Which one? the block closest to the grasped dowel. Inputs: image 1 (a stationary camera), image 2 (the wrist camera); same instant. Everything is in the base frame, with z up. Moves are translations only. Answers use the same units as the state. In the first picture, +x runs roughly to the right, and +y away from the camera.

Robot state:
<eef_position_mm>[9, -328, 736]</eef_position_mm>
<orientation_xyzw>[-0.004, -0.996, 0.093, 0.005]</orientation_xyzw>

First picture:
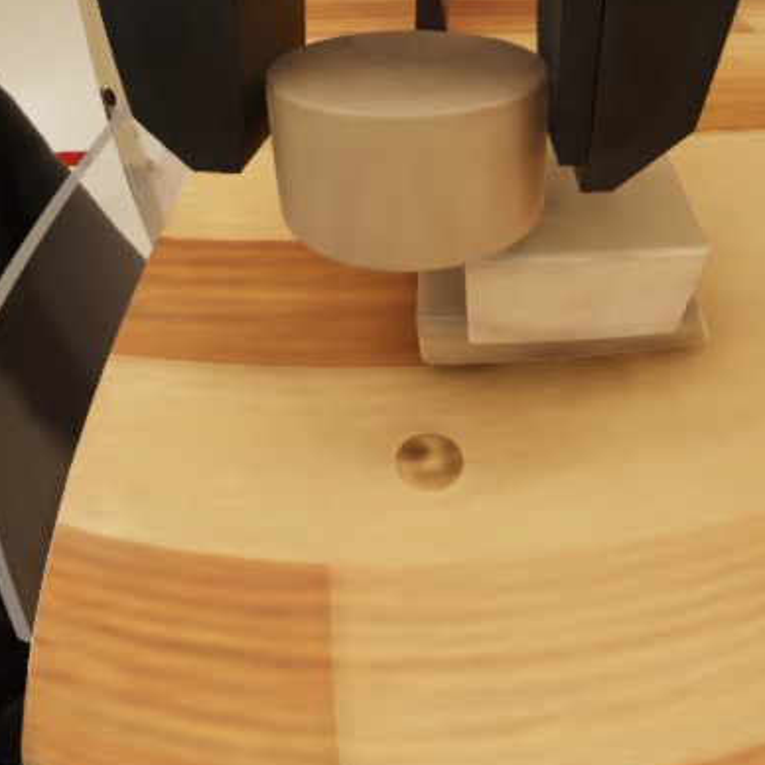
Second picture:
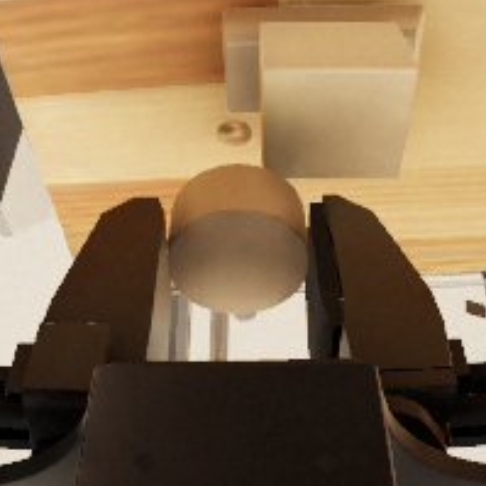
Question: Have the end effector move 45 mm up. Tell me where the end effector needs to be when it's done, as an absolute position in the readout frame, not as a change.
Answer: [9, -328, 781]
